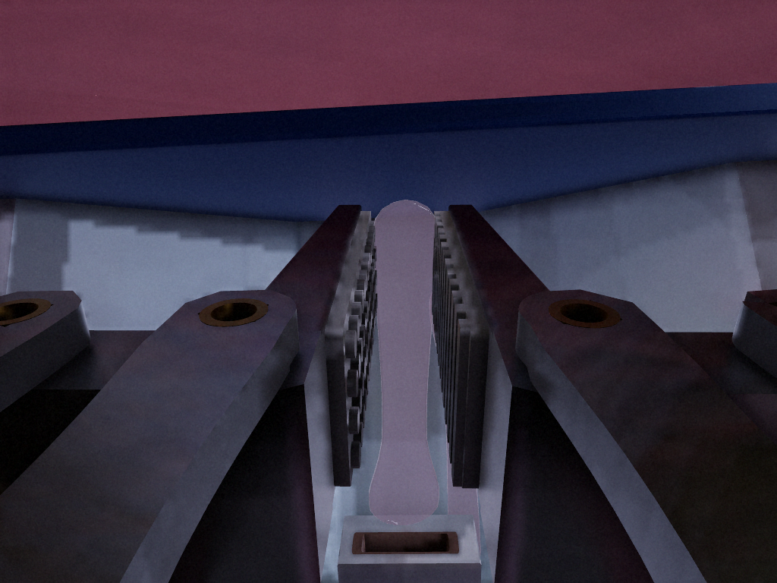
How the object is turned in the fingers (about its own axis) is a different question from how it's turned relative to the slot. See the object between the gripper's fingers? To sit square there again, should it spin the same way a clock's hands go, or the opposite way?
It should spin the same way as a clock's hands, by 4°.
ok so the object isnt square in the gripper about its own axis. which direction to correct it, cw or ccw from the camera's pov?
cw
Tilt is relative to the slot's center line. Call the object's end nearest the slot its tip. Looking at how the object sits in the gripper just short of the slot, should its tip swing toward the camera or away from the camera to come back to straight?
Its tip should swing 19° toward the camera.
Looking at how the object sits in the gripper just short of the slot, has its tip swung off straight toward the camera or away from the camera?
Its tip has swung 19° away from the camera.
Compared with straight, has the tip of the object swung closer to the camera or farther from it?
farther
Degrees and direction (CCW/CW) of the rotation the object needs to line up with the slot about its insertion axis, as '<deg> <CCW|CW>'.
4 CW
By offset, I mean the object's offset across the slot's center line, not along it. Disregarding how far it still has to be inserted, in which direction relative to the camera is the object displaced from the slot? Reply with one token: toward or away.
away
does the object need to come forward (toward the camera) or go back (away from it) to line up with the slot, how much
forward, 7.5 mm
